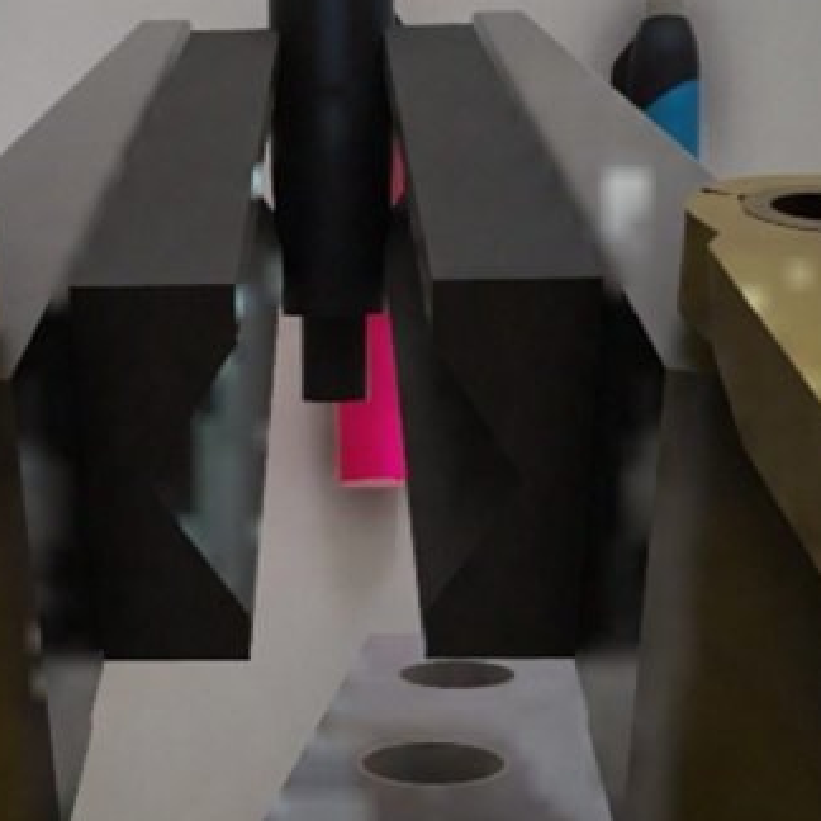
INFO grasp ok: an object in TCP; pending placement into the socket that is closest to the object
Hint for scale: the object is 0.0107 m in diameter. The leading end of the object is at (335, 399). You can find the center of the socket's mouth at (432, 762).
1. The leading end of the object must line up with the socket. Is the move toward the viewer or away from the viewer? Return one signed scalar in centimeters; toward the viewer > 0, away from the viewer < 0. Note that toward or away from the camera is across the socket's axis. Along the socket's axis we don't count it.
0.64
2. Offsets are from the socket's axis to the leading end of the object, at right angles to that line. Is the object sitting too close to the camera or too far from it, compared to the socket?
Too far
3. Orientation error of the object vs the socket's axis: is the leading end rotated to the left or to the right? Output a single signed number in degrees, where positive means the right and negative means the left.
-0.8
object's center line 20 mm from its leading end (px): (332, 169)
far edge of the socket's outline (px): (430, 741)
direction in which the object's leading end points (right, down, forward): [0.02, 0.99, 0.15]
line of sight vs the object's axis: 84.8°
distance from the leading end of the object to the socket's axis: 1.01 cm
